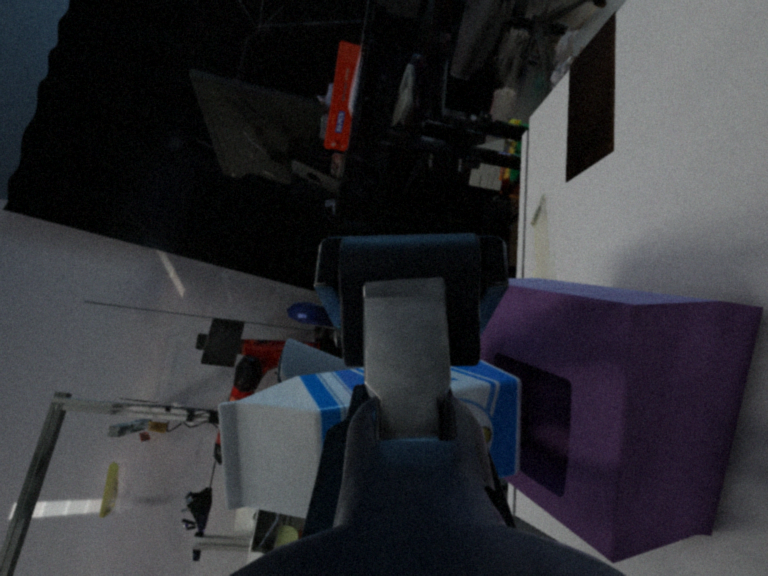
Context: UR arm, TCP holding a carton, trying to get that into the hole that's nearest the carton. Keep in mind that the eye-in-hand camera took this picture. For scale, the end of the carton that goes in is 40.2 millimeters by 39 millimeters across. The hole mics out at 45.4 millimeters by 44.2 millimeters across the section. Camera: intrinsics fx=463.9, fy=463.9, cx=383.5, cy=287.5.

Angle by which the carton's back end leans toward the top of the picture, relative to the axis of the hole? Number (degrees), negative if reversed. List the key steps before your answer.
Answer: Leading end at (494, 408)
50 mm back along its center line: (380, 429)
If it were straight, that would be at (382, 424)
The difference has a component of 4.1 px toward the bottom of the picture
At about 2.79 px/mm, that's 4.1 / 2.79 = 1.5 mm
Its back end leans asin(1.5 / 50) = 2° that way, so its leading end points toward the top of the picture
=> -2
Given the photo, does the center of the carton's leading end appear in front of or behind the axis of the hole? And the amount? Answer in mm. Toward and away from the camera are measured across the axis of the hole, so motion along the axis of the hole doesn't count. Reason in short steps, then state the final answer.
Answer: Leading end at (494, 408), hole at (525, 419)
Gap along the axis ≈ 6.1 mm
Pushed straight in, it lands at (506, 407)
Its miss has a component of 16.5 px away from the viewer
Scale that way ≈ 1.52 px/mm
Offset = 16.5 / 1.52 = 10.9 mm
=> 10.9 mm behind
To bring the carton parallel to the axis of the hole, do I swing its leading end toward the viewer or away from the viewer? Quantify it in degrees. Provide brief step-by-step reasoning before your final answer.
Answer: If it were straight, the carton would be seen about 55° from end-on
It's seen about 59° from end-on
Its back end leans 59 - 55 = 4° away from the viewer, so its leading end points toward the viewer
=> 4° away
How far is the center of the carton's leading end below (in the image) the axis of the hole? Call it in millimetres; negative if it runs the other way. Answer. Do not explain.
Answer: -5.8
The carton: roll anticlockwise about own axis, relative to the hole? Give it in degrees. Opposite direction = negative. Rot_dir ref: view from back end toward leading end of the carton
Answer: -1
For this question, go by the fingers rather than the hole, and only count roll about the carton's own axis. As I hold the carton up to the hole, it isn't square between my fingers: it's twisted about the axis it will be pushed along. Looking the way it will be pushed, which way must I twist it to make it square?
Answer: Counterclockwise
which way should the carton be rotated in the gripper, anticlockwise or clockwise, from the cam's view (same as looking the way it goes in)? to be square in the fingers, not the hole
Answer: anticlockwise
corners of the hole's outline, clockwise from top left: (493, 351), (573, 381), (565, 502), (488, 448)
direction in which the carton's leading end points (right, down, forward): [0.94, -0.07, 0.34]
